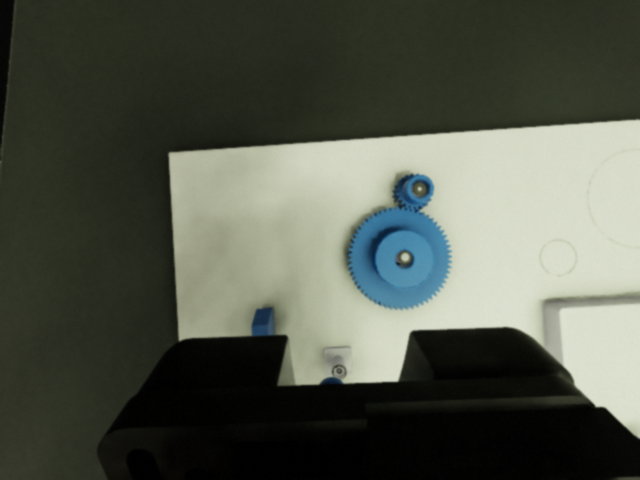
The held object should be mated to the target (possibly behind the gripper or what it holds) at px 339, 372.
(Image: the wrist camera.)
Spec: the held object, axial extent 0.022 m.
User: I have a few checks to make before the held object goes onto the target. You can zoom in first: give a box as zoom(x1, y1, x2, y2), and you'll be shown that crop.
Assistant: zoom(290, 340, 390, 440)
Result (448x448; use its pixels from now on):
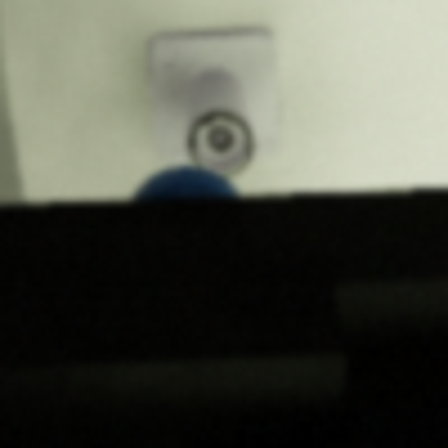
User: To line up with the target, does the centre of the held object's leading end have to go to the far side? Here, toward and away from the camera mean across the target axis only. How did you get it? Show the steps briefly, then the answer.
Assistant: Leading end at [186, 224], target at [221, 146]
Gap along the axis ≈ 14.4 mm
Pushed straight on, it lands at [184, 167]
Its miss has a component of 19.1 px to the far side
Scale that way ≈ 7.85 px/mm
Offset = 19.1 / 7.85 = 2.4 mm
So: No
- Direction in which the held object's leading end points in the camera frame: [-0.01, -0.05, 1.00]
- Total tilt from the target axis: 4°
